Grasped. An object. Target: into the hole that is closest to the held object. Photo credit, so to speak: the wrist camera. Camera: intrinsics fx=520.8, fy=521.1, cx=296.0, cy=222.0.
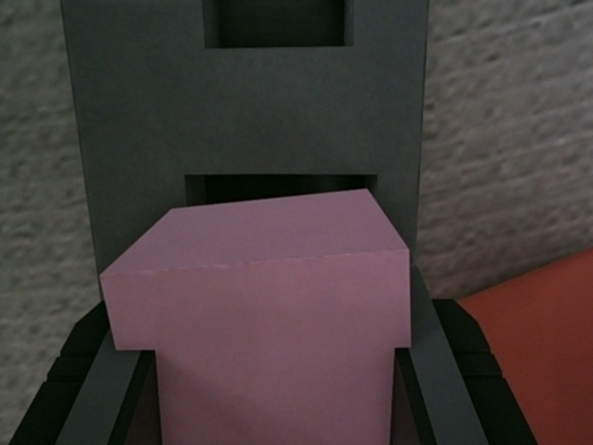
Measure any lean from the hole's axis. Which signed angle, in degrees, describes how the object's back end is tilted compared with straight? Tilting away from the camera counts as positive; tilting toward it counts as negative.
-1.9°
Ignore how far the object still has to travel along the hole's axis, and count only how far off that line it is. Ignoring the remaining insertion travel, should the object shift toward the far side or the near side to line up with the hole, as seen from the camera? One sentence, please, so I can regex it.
It should shift toward the near side.
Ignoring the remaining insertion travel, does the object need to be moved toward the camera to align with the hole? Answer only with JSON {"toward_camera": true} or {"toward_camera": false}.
{"toward_camera": true}
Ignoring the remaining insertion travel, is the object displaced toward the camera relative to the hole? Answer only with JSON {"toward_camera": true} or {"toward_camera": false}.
{"toward_camera": false}
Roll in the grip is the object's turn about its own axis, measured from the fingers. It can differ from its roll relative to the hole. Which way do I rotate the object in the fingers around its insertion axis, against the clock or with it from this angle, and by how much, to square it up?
With the clock, 6.2°
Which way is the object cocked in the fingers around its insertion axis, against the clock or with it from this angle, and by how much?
Against the clock, 6.2°
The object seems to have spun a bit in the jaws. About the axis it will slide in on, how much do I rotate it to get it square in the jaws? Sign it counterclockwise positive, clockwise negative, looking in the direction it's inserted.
-6.2°
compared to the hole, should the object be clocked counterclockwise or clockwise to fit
clockwise
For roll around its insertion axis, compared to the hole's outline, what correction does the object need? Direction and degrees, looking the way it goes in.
Clockwise 5.2°
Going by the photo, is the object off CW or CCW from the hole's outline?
It's off 5.2° CCW.
